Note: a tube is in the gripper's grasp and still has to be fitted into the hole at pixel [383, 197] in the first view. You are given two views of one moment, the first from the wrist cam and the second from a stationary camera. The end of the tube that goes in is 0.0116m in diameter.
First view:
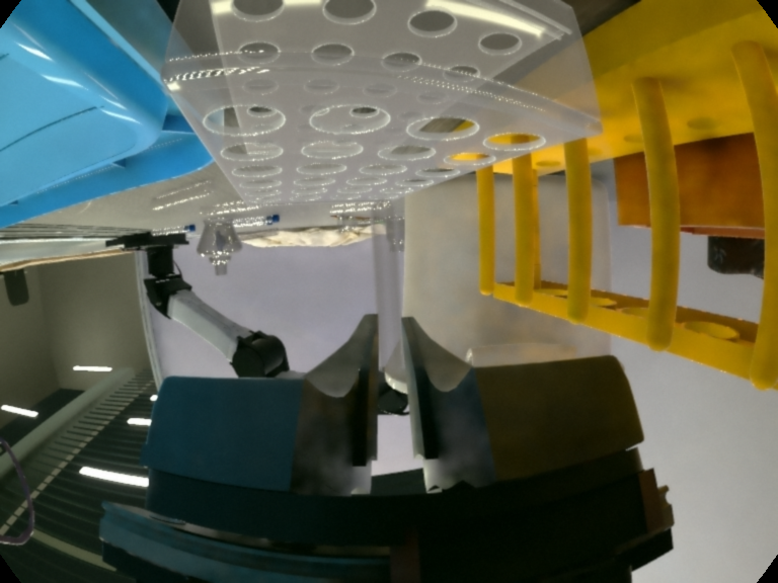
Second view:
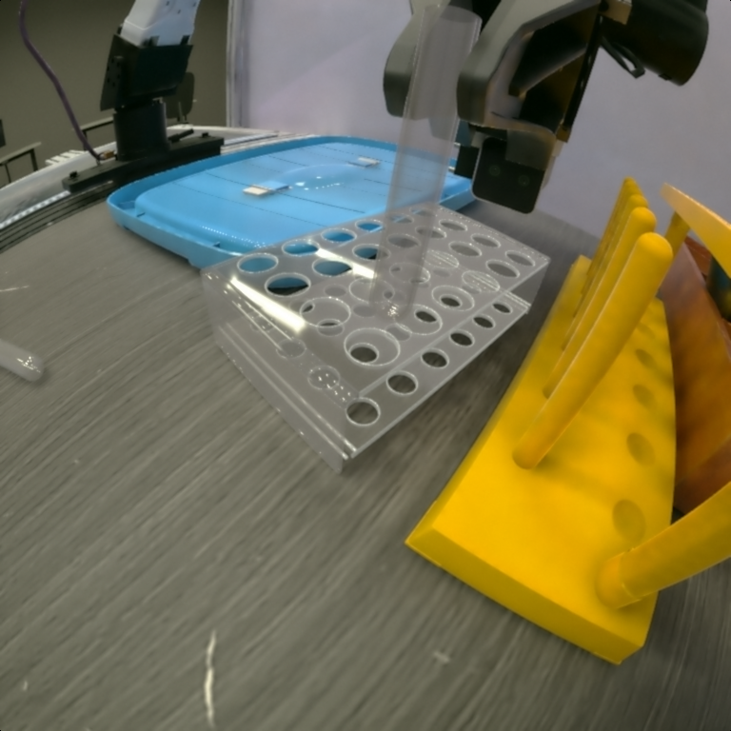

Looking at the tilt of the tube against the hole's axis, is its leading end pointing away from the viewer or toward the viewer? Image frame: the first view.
Away
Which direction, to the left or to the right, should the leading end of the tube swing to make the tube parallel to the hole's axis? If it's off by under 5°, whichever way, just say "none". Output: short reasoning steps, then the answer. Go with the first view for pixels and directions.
Leading end at [382, 199]
50 mm back along its center line: [388, 308]
If it were straight, that would be at [386, 307]
The difference has a component of 1.6 px to the right
At about 2.18 px/mm, that's 1.6 / 2.18 = 0.7 mm
Its rear end leans asin(0.7 / 50) = 1° that way, so its leading end points to the left
=> none
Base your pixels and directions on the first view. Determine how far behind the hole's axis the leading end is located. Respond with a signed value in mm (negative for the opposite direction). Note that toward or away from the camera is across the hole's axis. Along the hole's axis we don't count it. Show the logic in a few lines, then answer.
The first view: leading end at [382, 199], hole at [383, 197]
The second view: leading end at [386, 319], hole at [372, 345]
Let g be the gap along the axis, d the offset away from the first view's camera, and s the offset to the right in the first view
s ≈ -0.4 mm
In the first view it looks 0.9 mm out along the axis: 0.99 g + 0.14 d = 0.9
In the second view it looks 7.5 mm out along the axis: 0.75 g - 0.62 d - 0.23 s = 7.5
Solving: g = 2.2 mm, d = -9.3 mm
=> -9.3
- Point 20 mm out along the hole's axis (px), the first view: [384, 238]
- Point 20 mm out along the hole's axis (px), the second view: [382, 277]
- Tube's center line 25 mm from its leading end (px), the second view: [406, 232]
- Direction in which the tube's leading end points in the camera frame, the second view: [-0.15, 0.76, 0.63]
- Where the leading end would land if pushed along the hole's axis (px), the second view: [385, 325]
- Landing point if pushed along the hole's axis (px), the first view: [382, 194]
